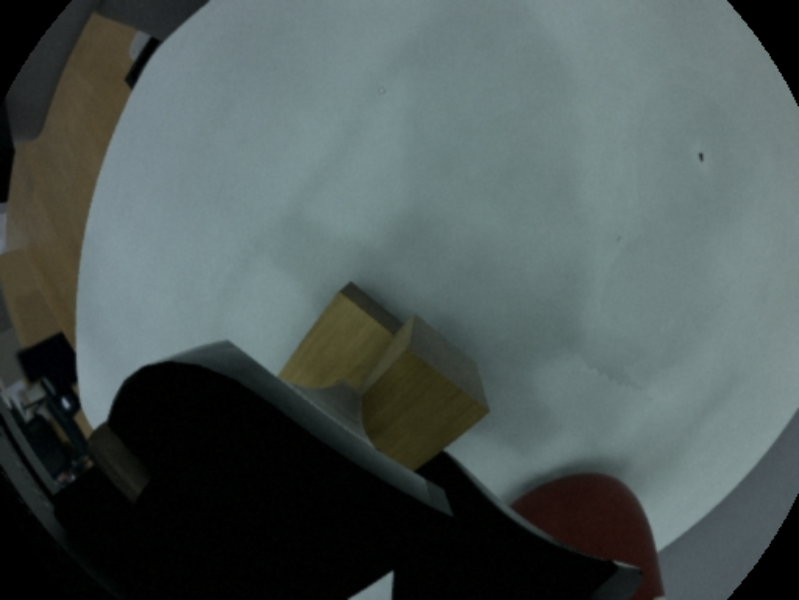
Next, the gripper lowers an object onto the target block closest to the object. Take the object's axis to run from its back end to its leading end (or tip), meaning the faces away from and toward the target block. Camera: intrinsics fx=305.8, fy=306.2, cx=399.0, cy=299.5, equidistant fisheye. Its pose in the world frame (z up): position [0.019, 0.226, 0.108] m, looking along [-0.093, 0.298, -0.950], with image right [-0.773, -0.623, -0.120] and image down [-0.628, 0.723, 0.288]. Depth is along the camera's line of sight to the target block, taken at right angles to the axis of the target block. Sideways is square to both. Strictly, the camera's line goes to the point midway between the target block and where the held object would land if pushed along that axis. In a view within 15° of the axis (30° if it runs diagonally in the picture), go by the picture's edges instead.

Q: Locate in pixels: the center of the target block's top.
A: (325, 370)
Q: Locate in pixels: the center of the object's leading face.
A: (393, 394)
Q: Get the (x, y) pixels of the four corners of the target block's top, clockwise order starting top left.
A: (338, 289), (404, 341), (318, 431), (265, 391)
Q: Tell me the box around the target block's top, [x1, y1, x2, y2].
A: [265, 289, 404, 431]
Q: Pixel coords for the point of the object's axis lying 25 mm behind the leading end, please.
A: (383, 439)
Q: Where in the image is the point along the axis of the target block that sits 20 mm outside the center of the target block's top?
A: (305, 401)
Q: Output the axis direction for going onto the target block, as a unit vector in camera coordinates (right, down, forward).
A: [0.12, -0.29, 0.95]
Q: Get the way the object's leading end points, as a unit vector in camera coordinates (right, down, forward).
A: [0.10, -0.27, 0.96]
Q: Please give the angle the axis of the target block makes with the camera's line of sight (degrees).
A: 36°
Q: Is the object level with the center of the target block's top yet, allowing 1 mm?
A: Yes
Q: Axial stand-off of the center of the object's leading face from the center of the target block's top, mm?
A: 0.9 mm
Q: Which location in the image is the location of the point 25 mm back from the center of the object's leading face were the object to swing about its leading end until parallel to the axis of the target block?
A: (381, 440)
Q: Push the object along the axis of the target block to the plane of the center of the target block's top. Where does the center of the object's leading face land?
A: (393, 392)
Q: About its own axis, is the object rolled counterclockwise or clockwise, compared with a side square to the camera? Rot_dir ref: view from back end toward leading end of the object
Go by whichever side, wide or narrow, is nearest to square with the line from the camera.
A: Clockwise
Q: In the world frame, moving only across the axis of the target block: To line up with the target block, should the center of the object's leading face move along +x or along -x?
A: +x
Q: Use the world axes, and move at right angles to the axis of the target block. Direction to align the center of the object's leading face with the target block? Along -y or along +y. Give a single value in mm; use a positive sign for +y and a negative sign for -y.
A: +10.4
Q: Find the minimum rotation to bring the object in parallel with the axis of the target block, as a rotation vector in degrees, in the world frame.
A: [-1, 0, 0]
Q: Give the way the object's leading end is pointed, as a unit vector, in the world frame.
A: [0.00, 0.02, -1.00]
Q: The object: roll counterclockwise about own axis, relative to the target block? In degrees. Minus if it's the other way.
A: 0
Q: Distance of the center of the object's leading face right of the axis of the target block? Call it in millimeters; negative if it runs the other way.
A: +26.2
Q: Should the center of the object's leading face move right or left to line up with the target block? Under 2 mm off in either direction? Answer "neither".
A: Left
